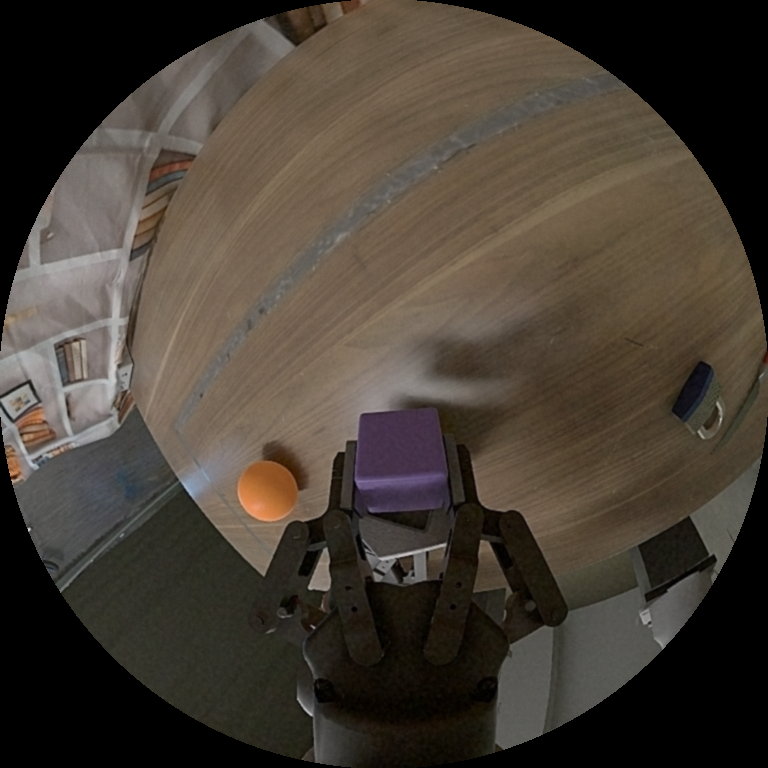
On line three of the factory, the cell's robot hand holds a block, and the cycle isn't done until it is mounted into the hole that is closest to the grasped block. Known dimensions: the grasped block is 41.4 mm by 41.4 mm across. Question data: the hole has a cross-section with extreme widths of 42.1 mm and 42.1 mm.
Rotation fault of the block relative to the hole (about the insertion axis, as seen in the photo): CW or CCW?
CCW
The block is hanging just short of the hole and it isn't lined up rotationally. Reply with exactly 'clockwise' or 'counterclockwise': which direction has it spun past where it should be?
counterclockwise
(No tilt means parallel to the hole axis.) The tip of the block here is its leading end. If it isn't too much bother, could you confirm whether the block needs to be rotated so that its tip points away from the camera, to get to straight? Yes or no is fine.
Yes
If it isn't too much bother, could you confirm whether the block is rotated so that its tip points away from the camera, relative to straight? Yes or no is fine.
No
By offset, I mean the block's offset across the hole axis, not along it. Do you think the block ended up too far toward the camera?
No
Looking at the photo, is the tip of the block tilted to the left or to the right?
To the right.
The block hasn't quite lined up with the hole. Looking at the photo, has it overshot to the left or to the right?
It has overshot to the right.
